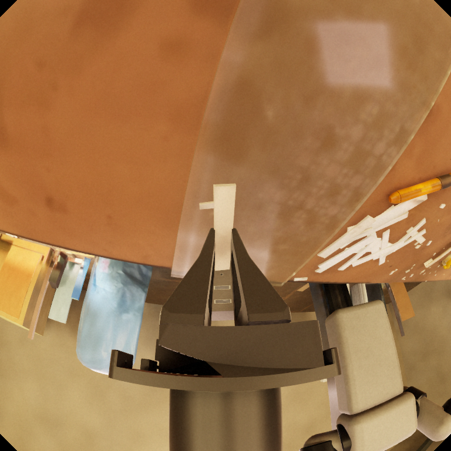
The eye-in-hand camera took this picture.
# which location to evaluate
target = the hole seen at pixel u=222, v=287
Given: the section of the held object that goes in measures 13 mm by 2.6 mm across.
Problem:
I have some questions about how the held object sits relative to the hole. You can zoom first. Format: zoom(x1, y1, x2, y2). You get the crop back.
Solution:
zoom(170, 220, 270, 320)
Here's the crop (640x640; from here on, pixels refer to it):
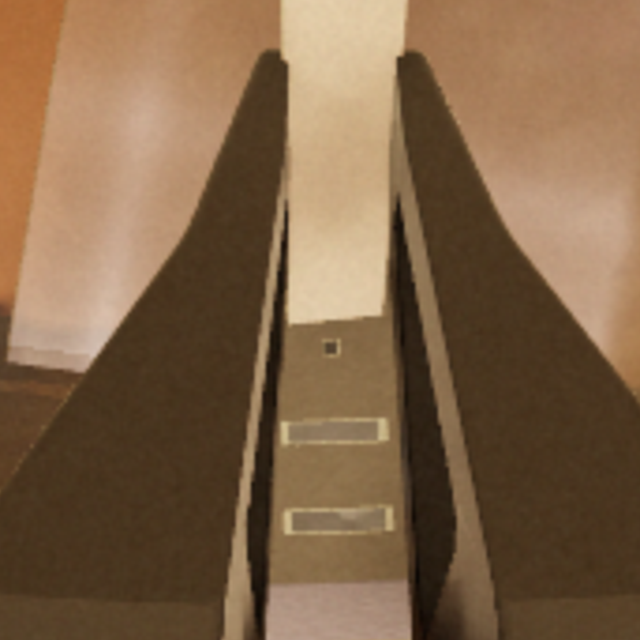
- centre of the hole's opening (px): [334, 431]
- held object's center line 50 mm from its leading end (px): [337, 51]
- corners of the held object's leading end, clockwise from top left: [286, 309], [380, 300], [383, 316], [288, 325]
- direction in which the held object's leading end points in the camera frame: [-0.02, 0.72, 0.70]
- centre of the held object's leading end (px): [334, 313]

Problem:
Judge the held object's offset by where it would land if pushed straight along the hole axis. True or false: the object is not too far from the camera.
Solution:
False

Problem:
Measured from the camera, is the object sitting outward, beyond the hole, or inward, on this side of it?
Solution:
Outward
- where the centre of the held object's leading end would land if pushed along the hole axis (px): [334, 396]

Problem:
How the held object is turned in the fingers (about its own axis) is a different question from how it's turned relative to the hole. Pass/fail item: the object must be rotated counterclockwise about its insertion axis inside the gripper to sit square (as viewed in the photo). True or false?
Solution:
False

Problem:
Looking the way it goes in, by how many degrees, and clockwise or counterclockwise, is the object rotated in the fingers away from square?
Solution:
It's rotated 6° counterclockwise away from square.

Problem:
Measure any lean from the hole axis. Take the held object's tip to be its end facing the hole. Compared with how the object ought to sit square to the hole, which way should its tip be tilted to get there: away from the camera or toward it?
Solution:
Away from the camera

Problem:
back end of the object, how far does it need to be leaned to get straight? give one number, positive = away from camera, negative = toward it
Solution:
-5°
